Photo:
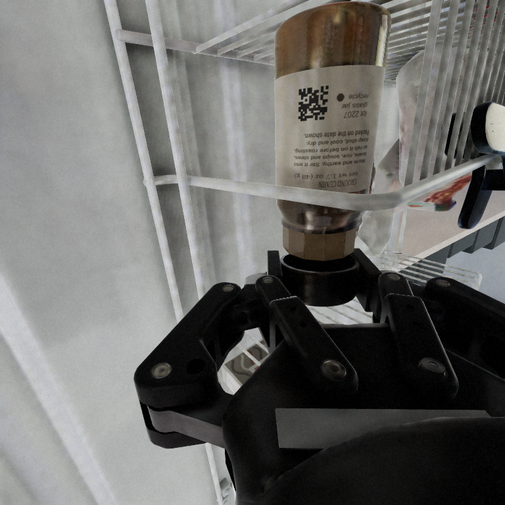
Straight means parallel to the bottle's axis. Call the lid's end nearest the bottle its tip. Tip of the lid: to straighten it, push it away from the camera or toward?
Toward
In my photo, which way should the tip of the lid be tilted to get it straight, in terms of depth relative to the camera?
Toward the camera
